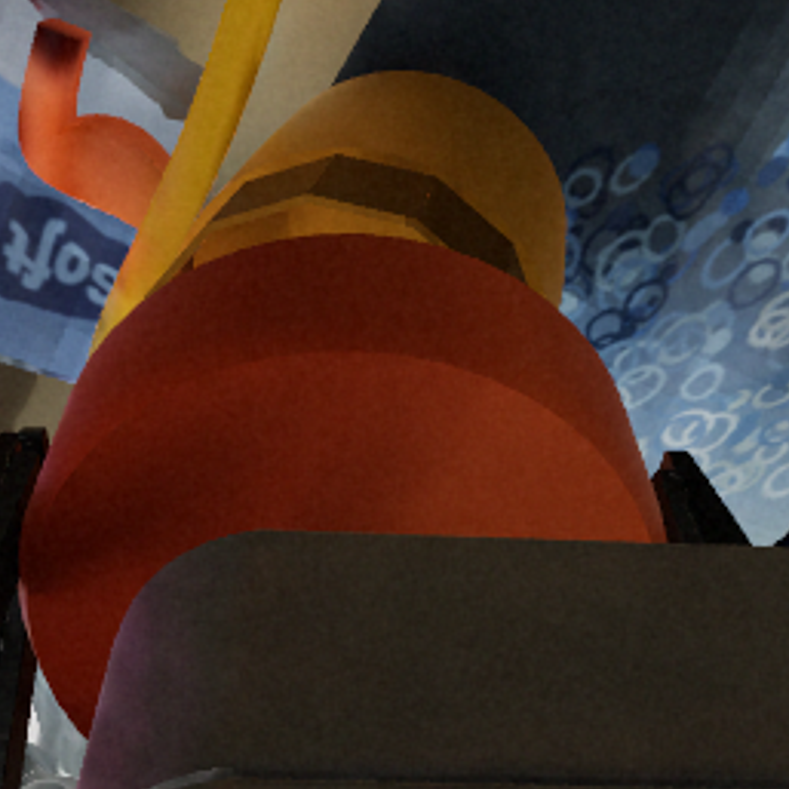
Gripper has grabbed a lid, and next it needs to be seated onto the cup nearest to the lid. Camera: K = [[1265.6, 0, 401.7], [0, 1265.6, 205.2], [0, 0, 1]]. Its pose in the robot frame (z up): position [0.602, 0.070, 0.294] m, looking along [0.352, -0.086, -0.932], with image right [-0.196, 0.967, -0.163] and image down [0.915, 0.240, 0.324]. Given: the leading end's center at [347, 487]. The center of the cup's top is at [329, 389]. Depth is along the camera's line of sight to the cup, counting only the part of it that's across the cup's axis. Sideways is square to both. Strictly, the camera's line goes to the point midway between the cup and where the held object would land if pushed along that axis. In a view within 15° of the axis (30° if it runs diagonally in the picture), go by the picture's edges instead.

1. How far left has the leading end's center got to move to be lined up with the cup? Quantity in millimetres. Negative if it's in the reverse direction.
7.5
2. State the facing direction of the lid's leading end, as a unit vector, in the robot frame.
[-0.05, -0.21, -0.98]
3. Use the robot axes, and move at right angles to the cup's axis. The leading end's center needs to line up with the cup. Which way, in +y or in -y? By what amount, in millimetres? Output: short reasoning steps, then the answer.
Move right ≈ -7.5 mm, along [0.17, 0.99, 0.00]
Move away from the camera ≈ 10.8 mm, along [0.99, -0.17, 0.00]
y: -7.5 × 0.99 + 10.8 × -0.17 = -9.3 mm
So: -y, 9.3 mm
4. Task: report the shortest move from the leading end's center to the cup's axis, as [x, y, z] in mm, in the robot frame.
[9.4, -9.3, 0.0]
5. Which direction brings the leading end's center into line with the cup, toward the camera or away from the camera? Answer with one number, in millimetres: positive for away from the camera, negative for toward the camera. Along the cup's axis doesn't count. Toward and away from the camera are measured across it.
10.8
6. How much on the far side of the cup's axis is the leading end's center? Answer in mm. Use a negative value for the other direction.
-10.8
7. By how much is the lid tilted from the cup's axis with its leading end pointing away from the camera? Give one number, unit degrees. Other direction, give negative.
-1
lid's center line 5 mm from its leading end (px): [347, 513]
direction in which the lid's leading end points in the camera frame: [-0.03, -0.41, 0.91]
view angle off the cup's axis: 30°
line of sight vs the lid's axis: 37°
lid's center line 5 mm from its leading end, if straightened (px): [338, 509]
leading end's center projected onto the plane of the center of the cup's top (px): [399, 351]
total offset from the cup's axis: 13.2 mm
